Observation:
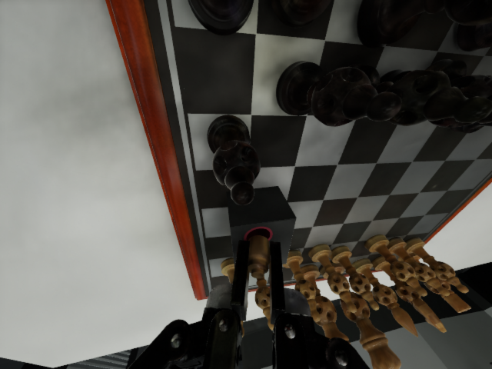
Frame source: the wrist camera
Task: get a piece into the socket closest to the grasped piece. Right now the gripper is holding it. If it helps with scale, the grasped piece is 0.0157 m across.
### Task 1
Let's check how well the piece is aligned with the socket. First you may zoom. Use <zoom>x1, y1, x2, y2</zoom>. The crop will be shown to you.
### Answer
<zoom>200, 200, 300, 300</zoom>
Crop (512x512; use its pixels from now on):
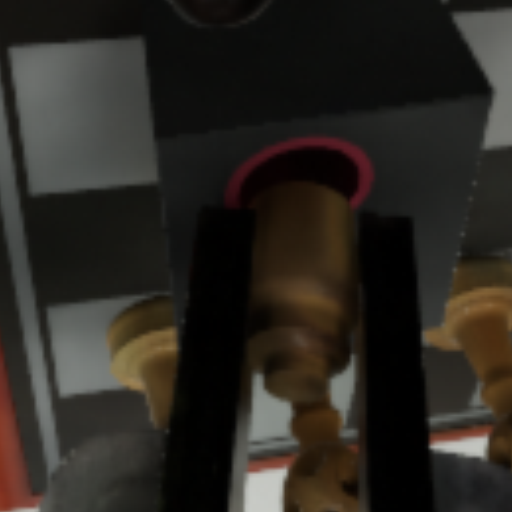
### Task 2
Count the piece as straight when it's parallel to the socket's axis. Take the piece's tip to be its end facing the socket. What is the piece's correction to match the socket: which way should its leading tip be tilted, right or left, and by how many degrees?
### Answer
Left, 14 degrees
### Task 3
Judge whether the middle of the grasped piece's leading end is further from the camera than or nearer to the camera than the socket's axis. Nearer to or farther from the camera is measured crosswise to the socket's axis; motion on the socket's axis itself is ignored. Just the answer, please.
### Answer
Further
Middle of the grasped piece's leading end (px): x=301, y=212
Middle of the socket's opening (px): x=299, y=189
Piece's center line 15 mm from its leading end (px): x=298, y=317
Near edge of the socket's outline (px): x=289, y=149
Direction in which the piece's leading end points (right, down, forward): [0.09, -0.57, 0.81]
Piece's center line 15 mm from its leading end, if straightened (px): x=329, y=315
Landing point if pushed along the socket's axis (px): x=298, y=199
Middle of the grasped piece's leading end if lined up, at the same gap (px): x=302, y=201
